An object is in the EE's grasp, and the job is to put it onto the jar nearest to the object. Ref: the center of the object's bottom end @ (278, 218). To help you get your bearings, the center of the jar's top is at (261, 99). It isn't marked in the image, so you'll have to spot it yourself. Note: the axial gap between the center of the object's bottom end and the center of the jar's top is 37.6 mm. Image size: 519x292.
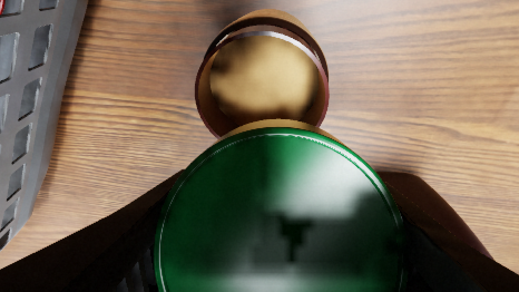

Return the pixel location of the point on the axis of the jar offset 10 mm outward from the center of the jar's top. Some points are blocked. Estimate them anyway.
(259, 109)

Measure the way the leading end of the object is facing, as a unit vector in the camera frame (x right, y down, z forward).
[0.04, 0.03, 1.00]

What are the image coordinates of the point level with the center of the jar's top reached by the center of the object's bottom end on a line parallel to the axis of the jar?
(279, 152)

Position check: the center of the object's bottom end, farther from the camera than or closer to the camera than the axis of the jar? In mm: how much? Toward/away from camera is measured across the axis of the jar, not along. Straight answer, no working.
27 mm farther

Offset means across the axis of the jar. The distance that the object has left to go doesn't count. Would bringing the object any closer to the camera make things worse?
No

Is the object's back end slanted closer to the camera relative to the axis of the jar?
Yes

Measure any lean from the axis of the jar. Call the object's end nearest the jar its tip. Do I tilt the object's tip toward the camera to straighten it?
Yes.
